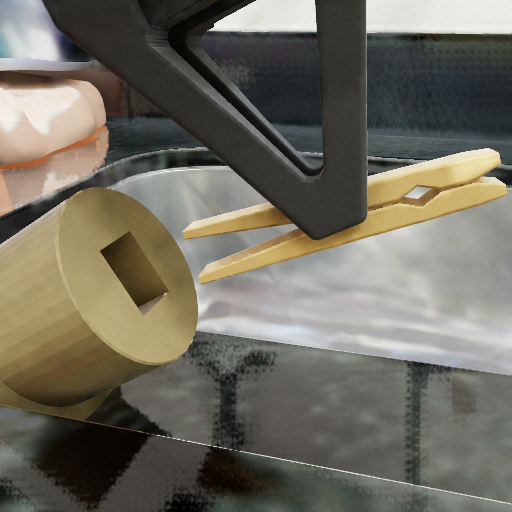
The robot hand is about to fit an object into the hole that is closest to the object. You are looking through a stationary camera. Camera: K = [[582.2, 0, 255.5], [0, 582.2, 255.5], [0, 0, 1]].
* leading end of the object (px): [196, 252]
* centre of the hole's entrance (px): [136, 272]
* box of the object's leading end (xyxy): [182, 222, 209, 284]
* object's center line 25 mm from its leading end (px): [284, 229]
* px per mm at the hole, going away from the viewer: 2.2
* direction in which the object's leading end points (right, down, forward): [-0.94, 0.24, 0.23]
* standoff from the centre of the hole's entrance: 18.6 mm
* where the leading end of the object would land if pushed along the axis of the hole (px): [146, 279]
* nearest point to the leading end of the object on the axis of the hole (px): [186, 244]
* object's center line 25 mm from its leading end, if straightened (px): [272, 211]
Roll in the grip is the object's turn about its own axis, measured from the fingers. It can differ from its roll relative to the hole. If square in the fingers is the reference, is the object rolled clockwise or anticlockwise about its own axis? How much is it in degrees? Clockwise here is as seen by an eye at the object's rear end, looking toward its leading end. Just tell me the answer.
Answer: clockwise, 3°
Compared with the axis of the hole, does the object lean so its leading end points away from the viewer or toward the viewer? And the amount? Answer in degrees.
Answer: toward, 11°
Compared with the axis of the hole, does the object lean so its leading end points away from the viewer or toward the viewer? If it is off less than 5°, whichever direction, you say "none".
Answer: toward
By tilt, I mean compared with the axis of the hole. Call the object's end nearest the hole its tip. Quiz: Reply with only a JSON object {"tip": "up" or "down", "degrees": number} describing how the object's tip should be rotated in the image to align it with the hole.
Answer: {"tip": "down", "degrees": 13}
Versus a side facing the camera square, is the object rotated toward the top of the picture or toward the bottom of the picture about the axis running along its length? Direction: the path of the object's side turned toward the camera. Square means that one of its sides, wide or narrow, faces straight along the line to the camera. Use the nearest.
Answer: down
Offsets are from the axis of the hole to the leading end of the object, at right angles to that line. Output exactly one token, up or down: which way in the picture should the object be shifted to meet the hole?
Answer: up
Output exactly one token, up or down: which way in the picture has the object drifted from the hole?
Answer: down
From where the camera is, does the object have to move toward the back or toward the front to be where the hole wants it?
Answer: front
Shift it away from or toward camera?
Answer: Toward
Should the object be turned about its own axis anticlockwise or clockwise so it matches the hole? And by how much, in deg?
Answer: anticlockwise, 1°
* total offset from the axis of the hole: 4.1 mm
